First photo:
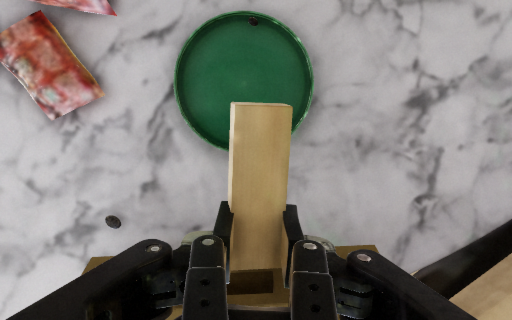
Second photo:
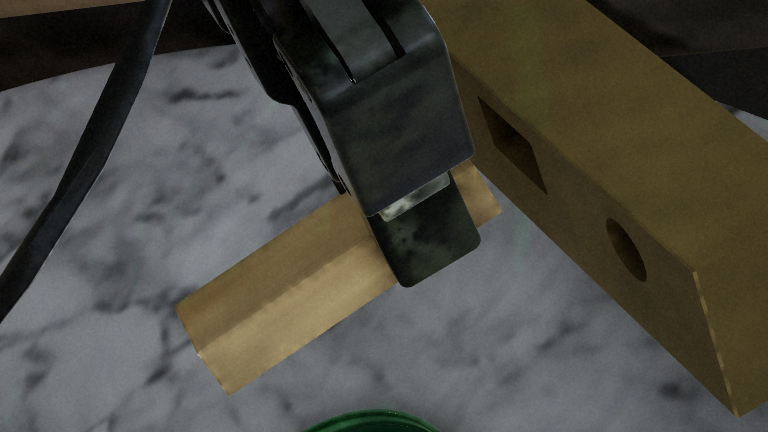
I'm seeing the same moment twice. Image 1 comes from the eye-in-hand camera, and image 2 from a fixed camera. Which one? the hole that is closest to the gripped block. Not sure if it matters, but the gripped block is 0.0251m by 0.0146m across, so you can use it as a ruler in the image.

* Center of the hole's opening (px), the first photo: [246, 282]
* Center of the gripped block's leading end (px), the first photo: [253, 262]
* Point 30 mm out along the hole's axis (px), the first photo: [244, 229]
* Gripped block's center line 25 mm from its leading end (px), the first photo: [255, 213]
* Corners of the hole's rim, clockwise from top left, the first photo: [220, 273], [272, 271], [275, 292], [218, 295]
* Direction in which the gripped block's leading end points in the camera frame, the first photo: [-0.05, 0.97, 0.22]
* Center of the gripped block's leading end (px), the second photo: [471, 167]
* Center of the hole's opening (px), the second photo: [512, 145]
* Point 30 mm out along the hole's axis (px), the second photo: [401, 208]
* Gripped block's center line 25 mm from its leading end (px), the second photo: [382, 228]
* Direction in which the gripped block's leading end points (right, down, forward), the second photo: [0.83, -0.56, 0.02]
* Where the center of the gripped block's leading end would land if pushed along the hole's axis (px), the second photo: [508, 146]
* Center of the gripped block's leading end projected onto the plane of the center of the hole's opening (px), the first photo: [253, 279]

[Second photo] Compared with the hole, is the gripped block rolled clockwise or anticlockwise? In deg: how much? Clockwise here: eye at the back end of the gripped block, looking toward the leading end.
9° anticlockwise

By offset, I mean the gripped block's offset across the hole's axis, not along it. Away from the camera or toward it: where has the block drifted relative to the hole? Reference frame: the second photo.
Away from it

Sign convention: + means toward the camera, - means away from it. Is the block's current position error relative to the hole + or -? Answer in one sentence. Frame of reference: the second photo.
The error is -.

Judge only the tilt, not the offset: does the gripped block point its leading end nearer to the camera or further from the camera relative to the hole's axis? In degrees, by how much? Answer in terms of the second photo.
9° nearer

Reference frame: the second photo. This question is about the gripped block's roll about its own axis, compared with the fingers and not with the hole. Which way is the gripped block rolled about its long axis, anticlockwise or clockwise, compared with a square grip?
Anticlockwise

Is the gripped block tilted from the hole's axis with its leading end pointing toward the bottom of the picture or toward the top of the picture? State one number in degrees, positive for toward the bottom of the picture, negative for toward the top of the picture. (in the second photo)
-4

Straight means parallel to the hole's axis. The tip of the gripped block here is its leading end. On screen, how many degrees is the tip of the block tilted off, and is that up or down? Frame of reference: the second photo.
4°, up

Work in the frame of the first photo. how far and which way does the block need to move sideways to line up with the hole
3 mm left

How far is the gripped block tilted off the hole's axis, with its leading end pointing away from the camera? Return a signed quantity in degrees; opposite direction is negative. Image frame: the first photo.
-9
